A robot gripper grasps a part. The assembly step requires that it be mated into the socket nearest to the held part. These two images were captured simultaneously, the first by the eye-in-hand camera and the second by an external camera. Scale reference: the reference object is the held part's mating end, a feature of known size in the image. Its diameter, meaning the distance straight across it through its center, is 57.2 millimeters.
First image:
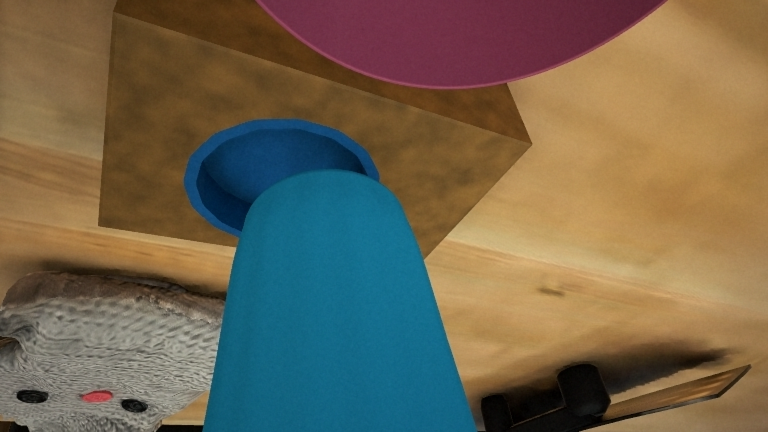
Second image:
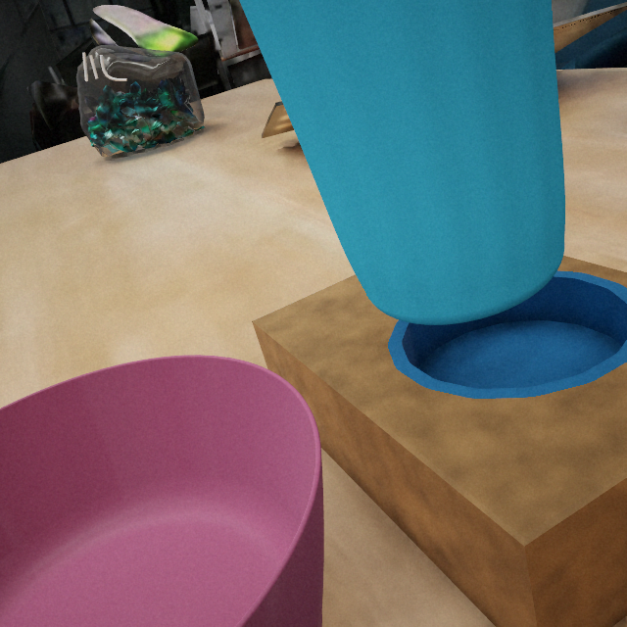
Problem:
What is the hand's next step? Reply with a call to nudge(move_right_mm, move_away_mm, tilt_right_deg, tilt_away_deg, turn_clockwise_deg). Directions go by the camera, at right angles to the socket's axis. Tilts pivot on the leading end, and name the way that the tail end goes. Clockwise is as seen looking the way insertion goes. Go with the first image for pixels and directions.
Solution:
nudge(-13.7, -1.8, 0, 5, 0)
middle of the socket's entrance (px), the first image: (285, 190)
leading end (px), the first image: (325, 220)
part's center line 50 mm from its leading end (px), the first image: (335, 353)
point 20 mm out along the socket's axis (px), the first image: (285, 237)
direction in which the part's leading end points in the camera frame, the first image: [-0.13, -0.73, 0.67]
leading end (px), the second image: (463, 276)
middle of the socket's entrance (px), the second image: (511, 325)
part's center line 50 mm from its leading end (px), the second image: (420, 100)
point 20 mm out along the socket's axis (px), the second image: (501, 257)
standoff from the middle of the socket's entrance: 12 mm
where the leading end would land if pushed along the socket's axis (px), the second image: (470, 315)
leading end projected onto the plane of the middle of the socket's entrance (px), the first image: (324, 193)
